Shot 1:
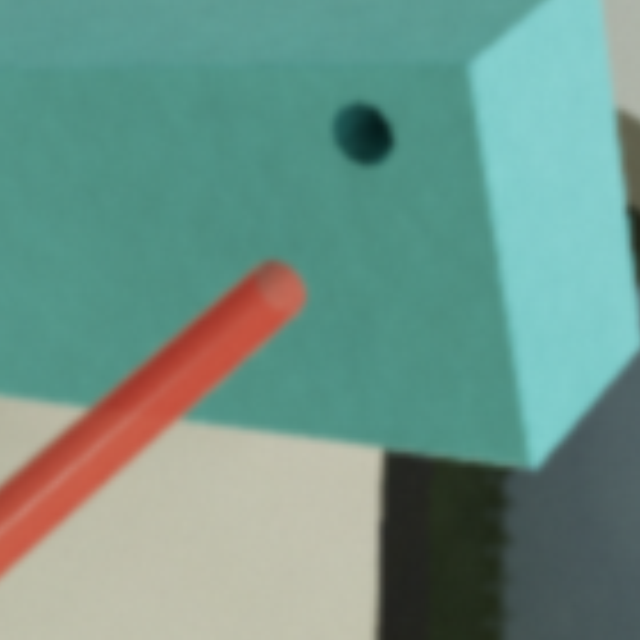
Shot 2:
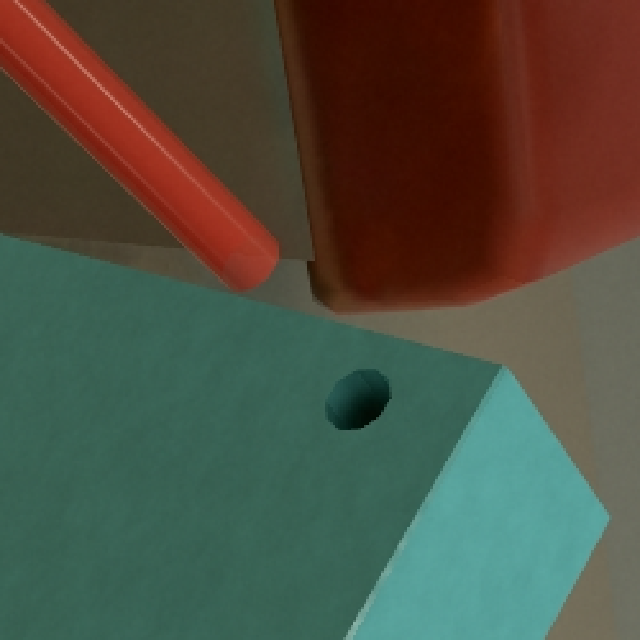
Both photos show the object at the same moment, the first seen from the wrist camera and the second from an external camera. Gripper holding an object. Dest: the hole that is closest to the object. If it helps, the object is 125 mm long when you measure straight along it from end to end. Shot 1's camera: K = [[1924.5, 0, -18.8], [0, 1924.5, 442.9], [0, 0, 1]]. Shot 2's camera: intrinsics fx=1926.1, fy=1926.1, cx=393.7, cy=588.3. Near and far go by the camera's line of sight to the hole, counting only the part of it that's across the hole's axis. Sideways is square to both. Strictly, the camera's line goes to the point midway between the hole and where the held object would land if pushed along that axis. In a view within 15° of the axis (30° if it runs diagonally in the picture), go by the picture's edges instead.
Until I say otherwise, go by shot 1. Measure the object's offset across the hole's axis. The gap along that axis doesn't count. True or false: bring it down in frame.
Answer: False
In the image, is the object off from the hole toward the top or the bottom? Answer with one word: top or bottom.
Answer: bottom
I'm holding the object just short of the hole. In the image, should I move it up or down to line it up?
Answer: up
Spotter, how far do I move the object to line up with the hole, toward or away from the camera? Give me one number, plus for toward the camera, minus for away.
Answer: -3.4 mm
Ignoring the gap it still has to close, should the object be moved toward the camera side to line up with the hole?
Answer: No
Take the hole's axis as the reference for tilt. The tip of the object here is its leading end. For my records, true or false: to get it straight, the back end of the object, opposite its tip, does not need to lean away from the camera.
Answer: True
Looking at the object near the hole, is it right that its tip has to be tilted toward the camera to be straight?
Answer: No
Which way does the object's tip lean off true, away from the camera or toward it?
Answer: Toward
